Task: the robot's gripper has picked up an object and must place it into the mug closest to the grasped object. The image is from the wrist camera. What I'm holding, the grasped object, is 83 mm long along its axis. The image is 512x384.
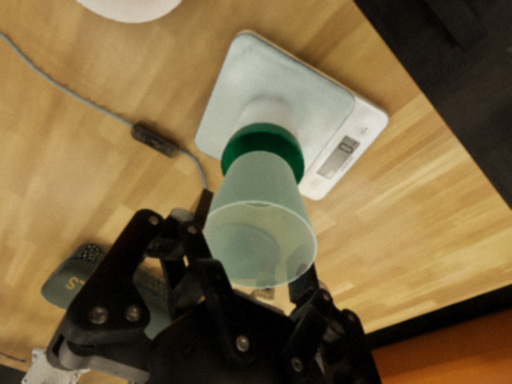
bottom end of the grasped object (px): [260, 180]
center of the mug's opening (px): [262, 168]
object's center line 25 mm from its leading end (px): [259, 197]
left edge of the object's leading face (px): [227, 176]
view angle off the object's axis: 32°
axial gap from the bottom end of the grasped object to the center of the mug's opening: 9.3 mm
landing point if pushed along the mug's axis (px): [261, 174]
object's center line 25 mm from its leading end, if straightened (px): [258, 198]
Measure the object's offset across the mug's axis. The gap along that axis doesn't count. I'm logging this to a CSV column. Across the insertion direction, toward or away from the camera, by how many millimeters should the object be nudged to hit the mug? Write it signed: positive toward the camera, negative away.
6.5
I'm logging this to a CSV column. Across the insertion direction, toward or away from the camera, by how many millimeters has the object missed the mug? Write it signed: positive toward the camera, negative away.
-6.5
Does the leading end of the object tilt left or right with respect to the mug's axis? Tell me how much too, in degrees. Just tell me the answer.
left, 1°
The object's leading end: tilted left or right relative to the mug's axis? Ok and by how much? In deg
left, 1°
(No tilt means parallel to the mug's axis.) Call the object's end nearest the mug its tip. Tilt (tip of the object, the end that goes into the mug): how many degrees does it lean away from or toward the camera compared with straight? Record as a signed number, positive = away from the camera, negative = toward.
3°
